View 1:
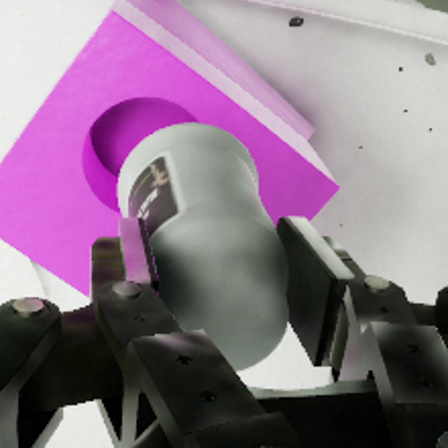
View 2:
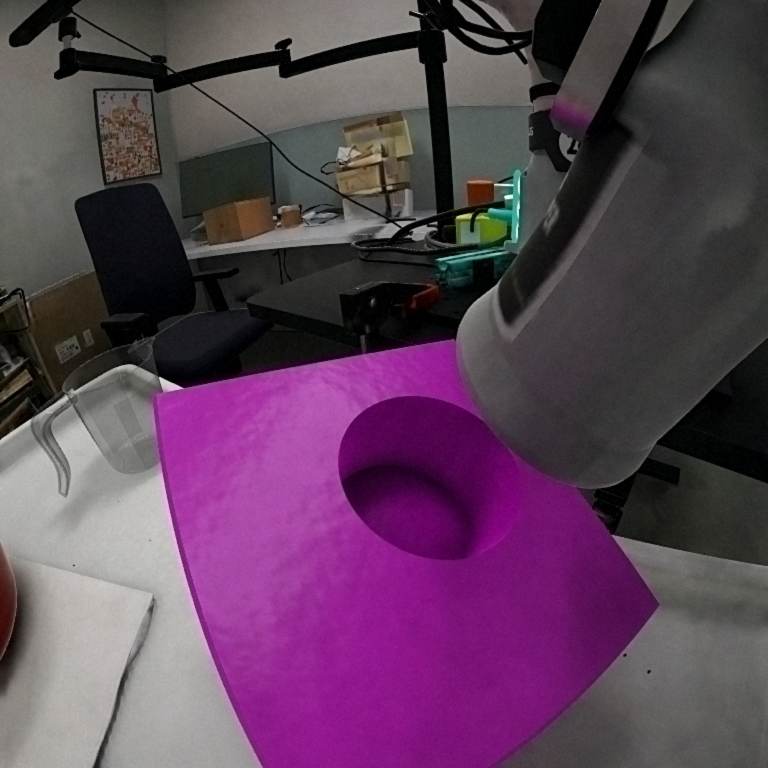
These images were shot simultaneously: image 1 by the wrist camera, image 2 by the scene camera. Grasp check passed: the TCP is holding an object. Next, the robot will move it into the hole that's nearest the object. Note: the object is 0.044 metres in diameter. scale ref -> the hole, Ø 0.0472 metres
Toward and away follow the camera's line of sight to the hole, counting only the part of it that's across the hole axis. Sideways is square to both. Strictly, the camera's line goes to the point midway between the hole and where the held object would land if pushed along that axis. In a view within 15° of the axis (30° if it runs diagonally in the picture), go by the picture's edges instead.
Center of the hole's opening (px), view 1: [146, 160]
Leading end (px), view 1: [187, 186]
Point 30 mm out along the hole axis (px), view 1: [146, 190]
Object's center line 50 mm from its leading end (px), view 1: [215, 281]
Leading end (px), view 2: [558, 383]
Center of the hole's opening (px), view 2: [435, 467]
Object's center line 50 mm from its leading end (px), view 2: [732, 159]
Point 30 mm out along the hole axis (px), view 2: [485, 380]
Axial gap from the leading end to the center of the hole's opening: 34.7 mm
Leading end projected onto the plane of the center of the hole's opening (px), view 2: [485, 480]
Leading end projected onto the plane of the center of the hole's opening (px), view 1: [182, 151]
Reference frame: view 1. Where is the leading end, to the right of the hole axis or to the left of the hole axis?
Right
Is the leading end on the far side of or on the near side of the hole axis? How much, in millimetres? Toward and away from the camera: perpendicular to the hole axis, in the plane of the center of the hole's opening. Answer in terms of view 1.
Near side, 2.4 mm
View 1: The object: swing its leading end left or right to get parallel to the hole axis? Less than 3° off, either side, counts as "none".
Right
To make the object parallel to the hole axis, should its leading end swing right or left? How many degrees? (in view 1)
Right, 5°
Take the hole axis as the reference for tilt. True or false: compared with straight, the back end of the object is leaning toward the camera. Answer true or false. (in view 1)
false
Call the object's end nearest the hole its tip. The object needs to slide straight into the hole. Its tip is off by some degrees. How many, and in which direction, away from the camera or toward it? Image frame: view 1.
7 degrees, toward the camera.
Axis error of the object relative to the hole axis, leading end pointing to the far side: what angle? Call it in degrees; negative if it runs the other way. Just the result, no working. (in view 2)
5
